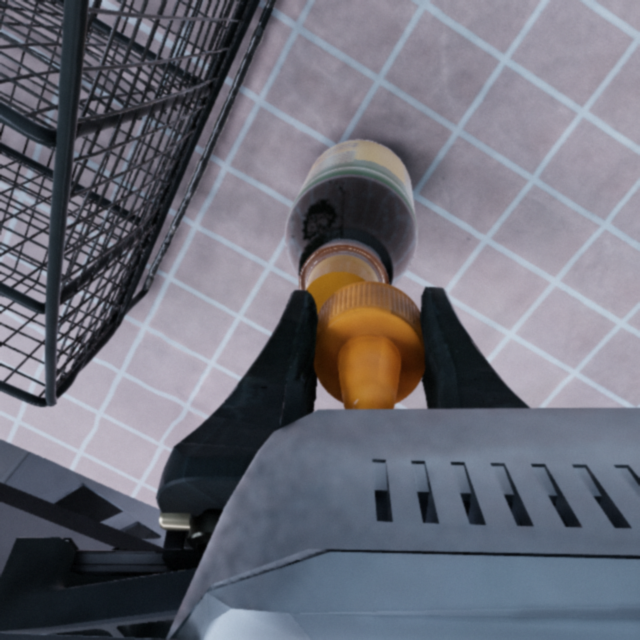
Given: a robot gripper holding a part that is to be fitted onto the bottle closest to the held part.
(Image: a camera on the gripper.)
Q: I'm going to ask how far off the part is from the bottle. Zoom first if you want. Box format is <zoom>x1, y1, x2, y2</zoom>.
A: <zoom>230, 170, 500, 440</zoom>
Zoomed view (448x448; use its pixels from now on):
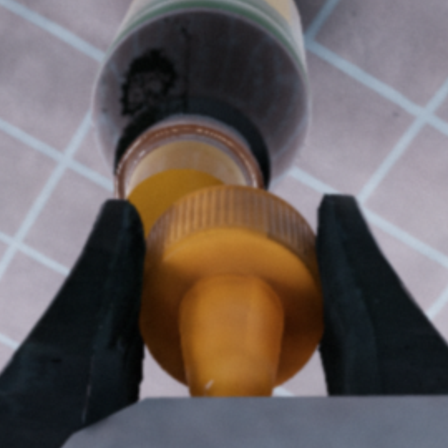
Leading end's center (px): (231, 269)
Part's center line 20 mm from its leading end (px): (230, 318)
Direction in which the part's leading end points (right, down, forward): [0.08, -0.37, 0.92]
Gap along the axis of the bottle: 20 mm
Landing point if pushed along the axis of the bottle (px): (233, 221)

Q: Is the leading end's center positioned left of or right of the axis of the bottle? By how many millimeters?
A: 10 mm right

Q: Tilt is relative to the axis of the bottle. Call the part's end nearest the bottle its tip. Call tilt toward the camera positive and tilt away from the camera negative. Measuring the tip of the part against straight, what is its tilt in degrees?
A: -4°

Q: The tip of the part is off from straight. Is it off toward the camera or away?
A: away

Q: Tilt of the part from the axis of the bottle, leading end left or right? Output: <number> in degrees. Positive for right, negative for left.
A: -1

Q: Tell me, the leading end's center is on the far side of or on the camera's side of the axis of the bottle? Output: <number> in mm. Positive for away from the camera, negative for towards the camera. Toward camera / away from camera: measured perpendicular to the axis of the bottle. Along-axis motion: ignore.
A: -3

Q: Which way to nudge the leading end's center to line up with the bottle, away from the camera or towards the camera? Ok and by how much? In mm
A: 3 mm away
